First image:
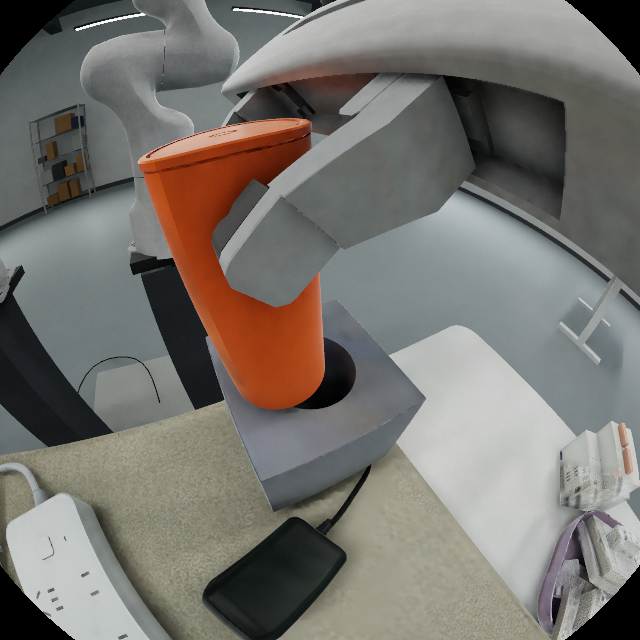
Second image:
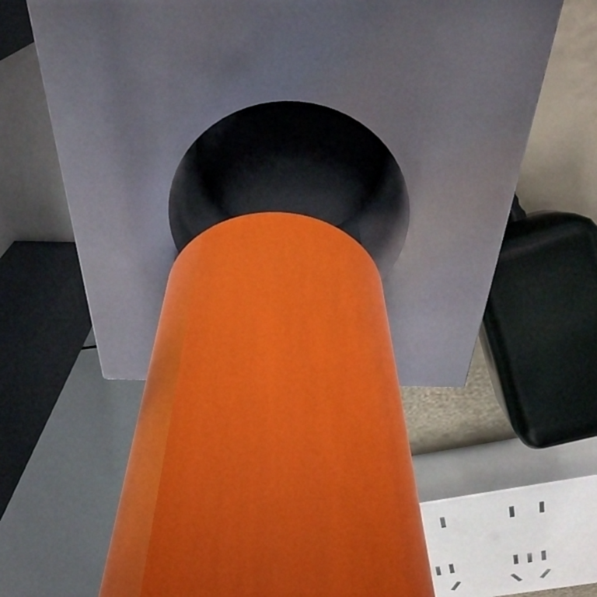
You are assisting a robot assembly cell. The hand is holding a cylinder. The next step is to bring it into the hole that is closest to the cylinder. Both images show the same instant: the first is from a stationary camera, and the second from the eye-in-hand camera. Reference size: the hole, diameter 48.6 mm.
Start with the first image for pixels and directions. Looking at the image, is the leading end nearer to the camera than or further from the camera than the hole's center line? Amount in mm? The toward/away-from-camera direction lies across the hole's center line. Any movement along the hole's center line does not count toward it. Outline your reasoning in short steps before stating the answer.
The first image: leading end at (278, 368), hole at (308, 368)
The second image: leading end at (275, 298), hole at (289, 221)
Let g be the gap along the axis, d the offset away from the first image's camera, and s the offset to the right in the first image
s ≈ -15.0 mm
In the first image it looks -1.6 mm out along the axis: 0.62 g + 0.78 d + 0.07 s = -1.6
In the second image it looks 16.2 mm out along the axis: 0.45 g - 0.41 d - 0.79 s = 16.2
Solving: g = 5.2 mm, d = -4.9 mm
Answer: 4.9 mm nearer
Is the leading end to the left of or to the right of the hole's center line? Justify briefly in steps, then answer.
Leading end at (278, 368), hole at (308, 368)
Gap along the axis ≈ 5.0 mm
Pushed straight in, it lands at (278, 374)
Its miss has a component of 29.5 px to the left
Scale that way ≈ 1.96 px/mm
Offset = 29.5 / 1.96 = 15.1 mm
Answer: left
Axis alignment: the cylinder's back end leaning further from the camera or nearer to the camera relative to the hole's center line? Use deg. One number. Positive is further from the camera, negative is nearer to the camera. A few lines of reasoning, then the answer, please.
Leading end at (278, 368)
50 mm back along its center line: (257, 290)
If it were straight, that would be at (277, 282)
The difference has a component of 6.8 px nearer to the camera
At about 1.6 px/mm, that's 6.8 / 1.6 = 4.2 mm
Its back end leans asin(4.2 / 50) = 5° that way, so its leading end points further from the camera
Answer: -5
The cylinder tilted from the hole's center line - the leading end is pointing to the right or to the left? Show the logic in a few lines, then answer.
Leading end at (278, 368)
50 mm back along its center line: (257, 290)
If it were straight, that would be at (277, 282)
The difference has a component of 19.0 px to the left
At about 2.73 px/mm, that's 19.0 / 2.73 = 7.0 mm
Its back end leans asin(7.0 / 50) = 8° that way, so its leading end points to the right
Answer: right
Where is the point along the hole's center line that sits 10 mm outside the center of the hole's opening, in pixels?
(309, 355)
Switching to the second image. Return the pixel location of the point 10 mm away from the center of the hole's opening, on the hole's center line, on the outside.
(288, 245)
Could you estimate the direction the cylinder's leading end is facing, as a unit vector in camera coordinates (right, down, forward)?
[-0.01, -0.69, 0.73]
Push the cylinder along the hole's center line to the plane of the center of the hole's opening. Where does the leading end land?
(276, 285)
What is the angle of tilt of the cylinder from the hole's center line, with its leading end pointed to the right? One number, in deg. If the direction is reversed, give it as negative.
-1
